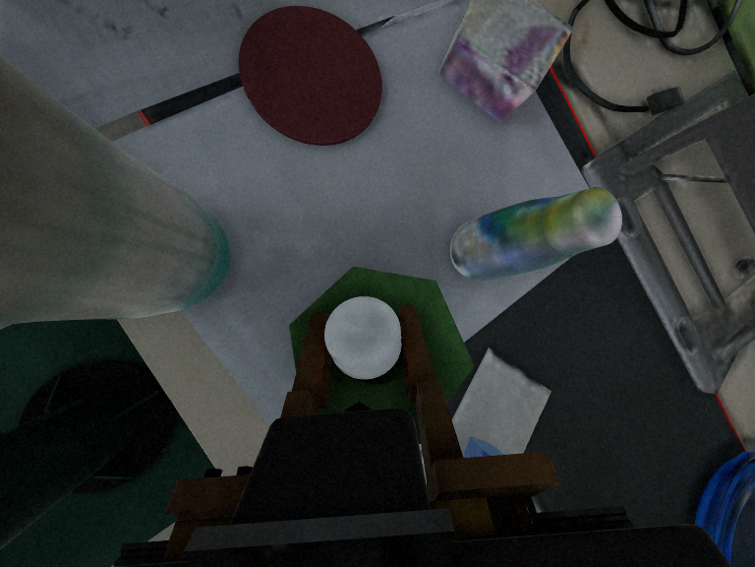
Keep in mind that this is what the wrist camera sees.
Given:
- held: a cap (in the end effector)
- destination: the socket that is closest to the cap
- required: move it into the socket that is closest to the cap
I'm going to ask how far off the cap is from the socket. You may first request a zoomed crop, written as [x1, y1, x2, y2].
[260, 240, 430, 410]
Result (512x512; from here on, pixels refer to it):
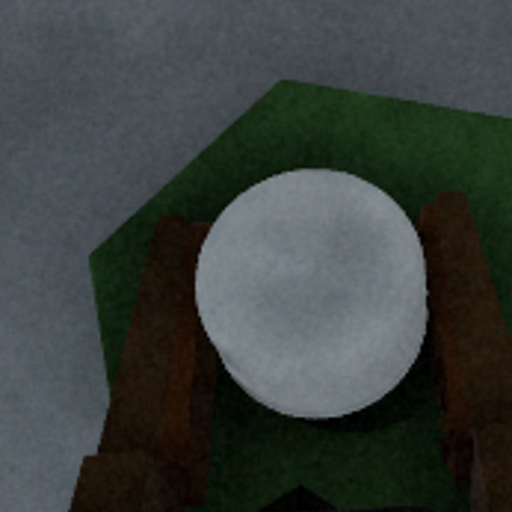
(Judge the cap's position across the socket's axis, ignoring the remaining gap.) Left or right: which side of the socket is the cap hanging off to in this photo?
left
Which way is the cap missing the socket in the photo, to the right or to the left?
It's missing it to the left.
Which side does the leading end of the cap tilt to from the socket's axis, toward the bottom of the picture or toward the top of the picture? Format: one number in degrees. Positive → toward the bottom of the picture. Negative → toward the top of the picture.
3
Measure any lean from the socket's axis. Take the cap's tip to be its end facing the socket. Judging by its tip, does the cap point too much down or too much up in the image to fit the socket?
down
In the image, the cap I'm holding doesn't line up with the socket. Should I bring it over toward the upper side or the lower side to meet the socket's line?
upper
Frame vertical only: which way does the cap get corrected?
Toward the top
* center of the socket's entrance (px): [351, 312]
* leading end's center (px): [320, 307]
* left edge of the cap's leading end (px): [214, 309]
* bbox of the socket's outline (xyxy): [240, 207, 465, 432]
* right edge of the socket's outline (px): [465, 311]
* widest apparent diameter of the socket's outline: 228 px
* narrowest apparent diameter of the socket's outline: 223 px
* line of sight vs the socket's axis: 15 deg
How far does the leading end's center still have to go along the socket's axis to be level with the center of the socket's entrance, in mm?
Can't tell exactly from nearly end-on: about 0 to 10 mm. A look from the side would settle it.
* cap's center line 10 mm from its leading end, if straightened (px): [312, 288]
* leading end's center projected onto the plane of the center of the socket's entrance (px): [325, 320]
